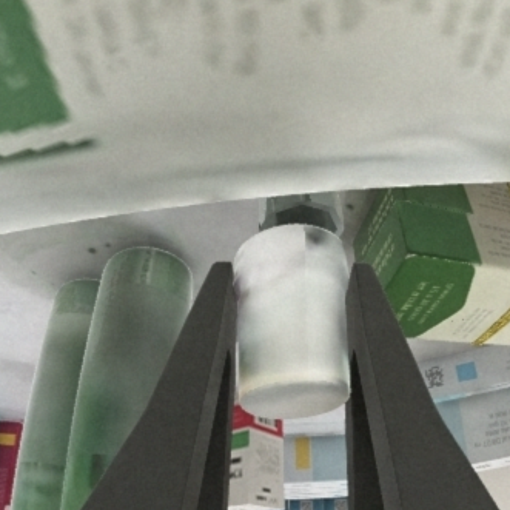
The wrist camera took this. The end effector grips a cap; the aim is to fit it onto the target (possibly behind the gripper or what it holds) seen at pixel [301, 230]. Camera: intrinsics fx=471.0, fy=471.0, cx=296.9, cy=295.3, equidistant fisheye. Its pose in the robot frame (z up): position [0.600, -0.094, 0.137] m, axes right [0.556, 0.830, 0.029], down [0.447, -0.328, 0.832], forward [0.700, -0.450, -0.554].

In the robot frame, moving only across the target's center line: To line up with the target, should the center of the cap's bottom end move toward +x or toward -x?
+x
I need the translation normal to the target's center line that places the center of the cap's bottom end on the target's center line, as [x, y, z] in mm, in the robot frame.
[1.3, 2.3, 0.0]
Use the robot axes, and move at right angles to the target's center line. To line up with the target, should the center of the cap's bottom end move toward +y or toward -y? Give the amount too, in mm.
+y, 2.3 mm
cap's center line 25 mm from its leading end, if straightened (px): [292, 377]
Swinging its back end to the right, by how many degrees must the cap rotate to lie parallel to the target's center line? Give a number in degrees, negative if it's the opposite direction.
0
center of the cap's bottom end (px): [289, 258]
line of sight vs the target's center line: 48 degrees
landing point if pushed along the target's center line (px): [288, 231]
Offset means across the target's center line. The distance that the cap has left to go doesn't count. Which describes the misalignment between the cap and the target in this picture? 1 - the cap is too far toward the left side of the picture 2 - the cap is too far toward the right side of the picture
1
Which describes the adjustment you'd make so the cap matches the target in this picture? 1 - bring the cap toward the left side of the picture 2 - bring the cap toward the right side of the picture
2
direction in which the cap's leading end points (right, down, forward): [-0.03, -0.83, 0.56]
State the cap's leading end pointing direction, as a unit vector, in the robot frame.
[0.00, -0.01, -1.00]
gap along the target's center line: 7.1 mm
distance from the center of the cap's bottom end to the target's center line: 2.7 mm
